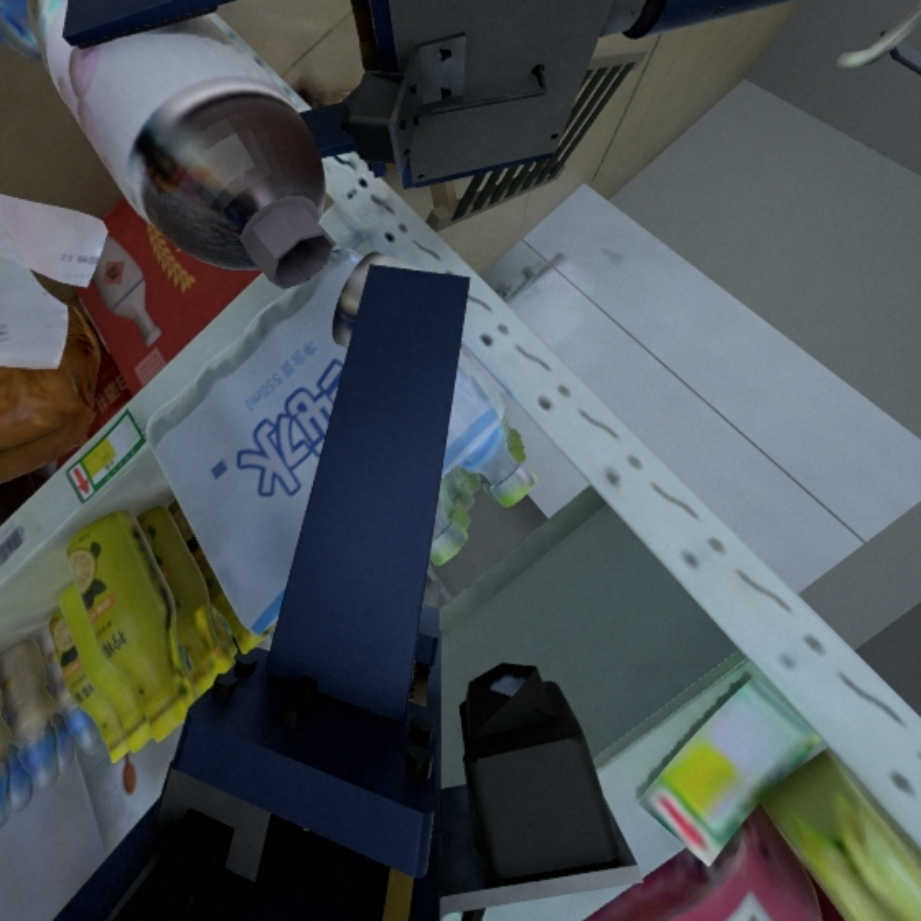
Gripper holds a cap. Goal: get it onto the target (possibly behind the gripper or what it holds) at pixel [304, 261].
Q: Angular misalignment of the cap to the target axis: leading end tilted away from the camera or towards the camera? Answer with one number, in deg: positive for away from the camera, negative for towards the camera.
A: 1
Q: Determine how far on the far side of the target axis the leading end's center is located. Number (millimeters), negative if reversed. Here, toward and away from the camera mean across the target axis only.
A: -1
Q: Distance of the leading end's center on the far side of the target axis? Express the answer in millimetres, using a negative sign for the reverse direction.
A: -1
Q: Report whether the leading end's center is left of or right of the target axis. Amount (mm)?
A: Right, 6 mm
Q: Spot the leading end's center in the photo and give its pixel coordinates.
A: [359, 298]
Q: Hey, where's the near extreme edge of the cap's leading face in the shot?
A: [346, 281]
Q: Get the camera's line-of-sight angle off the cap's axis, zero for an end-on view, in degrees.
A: 70°
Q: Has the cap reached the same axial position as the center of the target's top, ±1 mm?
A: No
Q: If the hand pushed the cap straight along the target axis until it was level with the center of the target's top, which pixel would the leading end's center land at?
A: [317, 248]
